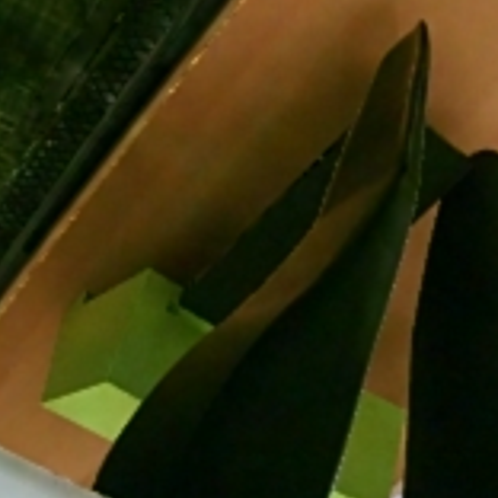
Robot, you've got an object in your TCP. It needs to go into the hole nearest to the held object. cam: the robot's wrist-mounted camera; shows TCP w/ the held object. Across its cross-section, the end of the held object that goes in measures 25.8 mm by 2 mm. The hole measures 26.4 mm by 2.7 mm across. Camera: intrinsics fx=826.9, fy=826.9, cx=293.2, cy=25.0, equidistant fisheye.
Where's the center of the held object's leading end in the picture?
(220, 328)
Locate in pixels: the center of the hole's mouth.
(214, 332)
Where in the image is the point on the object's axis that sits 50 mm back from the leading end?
(373, 185)
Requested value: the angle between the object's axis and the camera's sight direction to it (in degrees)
57.3°
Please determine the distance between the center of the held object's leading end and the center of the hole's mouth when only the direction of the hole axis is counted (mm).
2.0 mm
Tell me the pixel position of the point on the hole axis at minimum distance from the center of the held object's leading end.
(219, 330)
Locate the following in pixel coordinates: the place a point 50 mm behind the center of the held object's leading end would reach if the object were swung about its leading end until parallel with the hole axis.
(369, 265)
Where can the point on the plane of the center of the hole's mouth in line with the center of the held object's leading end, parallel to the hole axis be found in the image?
(215, 330)
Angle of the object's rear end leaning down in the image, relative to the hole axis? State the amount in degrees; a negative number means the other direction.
-16.8
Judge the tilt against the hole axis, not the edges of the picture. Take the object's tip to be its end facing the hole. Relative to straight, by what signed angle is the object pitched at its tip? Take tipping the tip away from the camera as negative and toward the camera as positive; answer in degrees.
+19.6°
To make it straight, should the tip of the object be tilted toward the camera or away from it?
The tip should be tilted 19.6° away from the camera.
